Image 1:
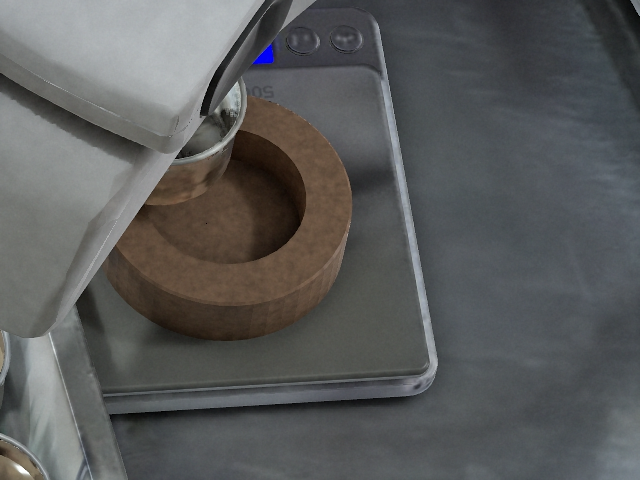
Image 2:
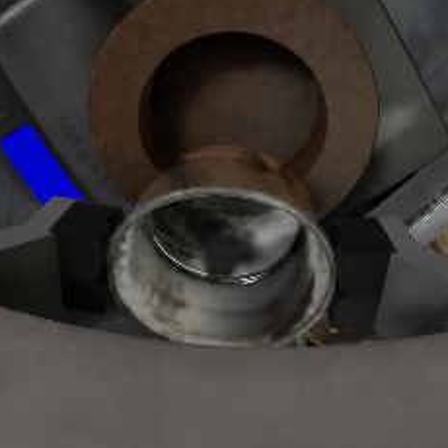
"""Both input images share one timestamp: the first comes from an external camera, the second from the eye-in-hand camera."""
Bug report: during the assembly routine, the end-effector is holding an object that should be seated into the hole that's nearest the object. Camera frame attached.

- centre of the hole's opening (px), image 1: (225, 194)
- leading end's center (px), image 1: (156, 145)
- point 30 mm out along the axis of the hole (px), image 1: (234, 129)
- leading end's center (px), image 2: (224, 219)
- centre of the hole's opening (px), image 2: (232, 125)
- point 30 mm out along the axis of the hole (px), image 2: (226, 194)
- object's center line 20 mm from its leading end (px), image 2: (220, 273)
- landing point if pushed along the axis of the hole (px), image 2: (225, 205)
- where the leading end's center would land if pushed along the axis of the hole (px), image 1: (155, 157)
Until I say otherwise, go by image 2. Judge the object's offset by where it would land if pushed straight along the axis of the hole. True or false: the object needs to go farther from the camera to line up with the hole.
False
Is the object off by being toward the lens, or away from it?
Away from the lens, 21.3 mm.
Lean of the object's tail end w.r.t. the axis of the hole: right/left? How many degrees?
right, 1 deg
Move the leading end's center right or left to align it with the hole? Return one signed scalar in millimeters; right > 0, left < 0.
0.0
